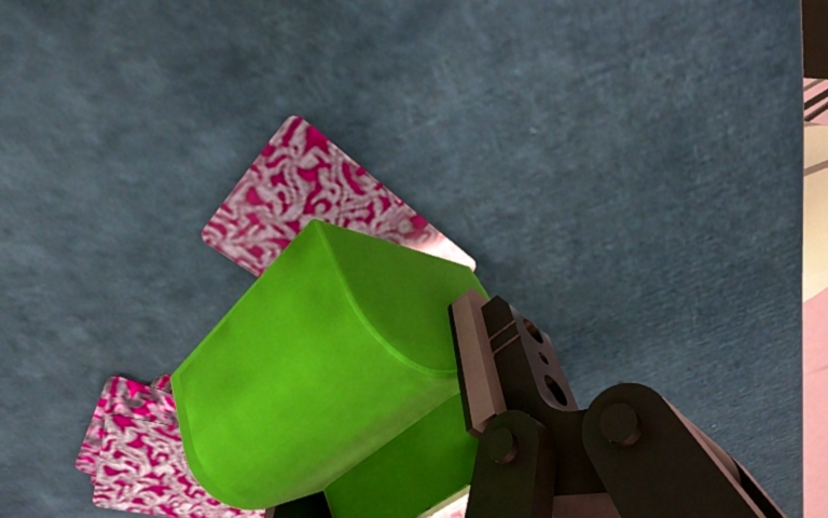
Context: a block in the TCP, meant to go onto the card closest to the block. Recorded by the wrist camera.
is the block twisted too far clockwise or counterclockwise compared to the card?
counterclockwise

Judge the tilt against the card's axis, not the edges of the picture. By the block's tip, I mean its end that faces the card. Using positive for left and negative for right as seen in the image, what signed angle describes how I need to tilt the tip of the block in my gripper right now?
-25.5°

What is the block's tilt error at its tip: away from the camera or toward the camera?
The tip is off by 28.3° toward the camera.

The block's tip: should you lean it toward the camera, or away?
away

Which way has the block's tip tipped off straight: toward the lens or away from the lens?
Toward the lens, by 28.3°.

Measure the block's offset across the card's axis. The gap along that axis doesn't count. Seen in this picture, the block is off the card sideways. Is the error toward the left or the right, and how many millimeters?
Toward the left, 0.9 mm

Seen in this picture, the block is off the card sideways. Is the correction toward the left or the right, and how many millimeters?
Toward the right, 0.9 mm

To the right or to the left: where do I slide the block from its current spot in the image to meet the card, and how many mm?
To the right, 0.9 mm
